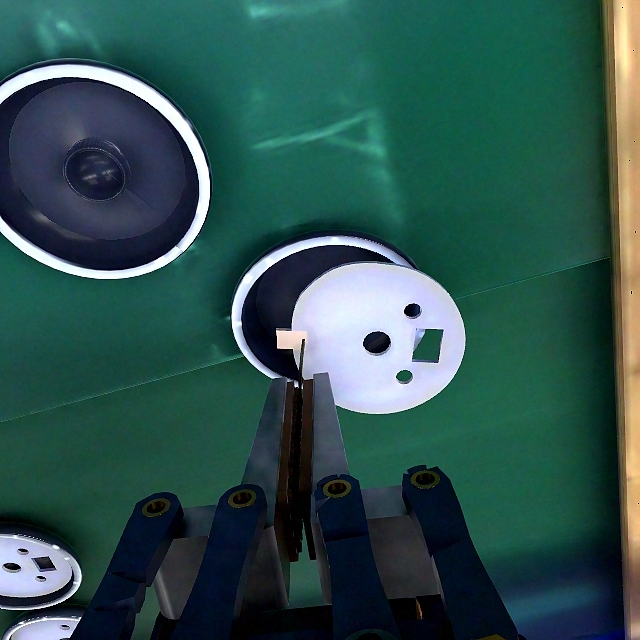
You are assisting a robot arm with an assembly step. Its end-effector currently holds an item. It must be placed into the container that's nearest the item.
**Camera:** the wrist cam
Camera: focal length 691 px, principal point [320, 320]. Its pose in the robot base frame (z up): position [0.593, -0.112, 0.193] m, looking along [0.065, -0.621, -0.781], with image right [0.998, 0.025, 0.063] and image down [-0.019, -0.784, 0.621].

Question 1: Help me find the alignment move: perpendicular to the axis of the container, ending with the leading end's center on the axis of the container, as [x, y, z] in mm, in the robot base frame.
[-11.1, -3.3, 0.0]
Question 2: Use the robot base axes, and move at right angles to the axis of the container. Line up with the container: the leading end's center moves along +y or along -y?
-y
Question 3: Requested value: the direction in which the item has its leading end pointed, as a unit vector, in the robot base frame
[0.05, -0.18, -0.98]
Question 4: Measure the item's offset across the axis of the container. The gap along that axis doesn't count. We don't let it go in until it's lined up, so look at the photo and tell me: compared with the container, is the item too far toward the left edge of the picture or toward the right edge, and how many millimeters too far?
Toward the right edge, 11 mm
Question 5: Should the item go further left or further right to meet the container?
left
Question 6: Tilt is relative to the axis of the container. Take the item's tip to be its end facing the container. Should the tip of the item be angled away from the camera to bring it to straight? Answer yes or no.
no
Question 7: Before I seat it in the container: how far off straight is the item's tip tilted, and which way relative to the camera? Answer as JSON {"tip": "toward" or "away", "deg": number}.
{"tip": "away", "deg": 11}
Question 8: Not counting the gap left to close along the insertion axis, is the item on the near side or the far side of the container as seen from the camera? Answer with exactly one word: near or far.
near
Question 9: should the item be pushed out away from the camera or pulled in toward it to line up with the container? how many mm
pushed out away from the camera, 1 mm
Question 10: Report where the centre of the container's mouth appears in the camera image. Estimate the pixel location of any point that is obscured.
[330, 320]
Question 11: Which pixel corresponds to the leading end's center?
[370, 342]
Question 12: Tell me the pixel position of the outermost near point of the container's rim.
[318, 245]
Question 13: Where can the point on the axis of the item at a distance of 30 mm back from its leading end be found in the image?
[378, 396]
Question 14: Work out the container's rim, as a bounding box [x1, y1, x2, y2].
[242, 245, 418, 384]
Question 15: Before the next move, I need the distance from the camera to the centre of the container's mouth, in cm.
23.1 cm
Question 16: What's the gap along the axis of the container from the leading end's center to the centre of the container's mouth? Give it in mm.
16 mm
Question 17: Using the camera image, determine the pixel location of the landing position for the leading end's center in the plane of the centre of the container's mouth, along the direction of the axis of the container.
[364, 311]
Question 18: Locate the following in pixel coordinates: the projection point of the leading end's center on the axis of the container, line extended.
[334, 350]
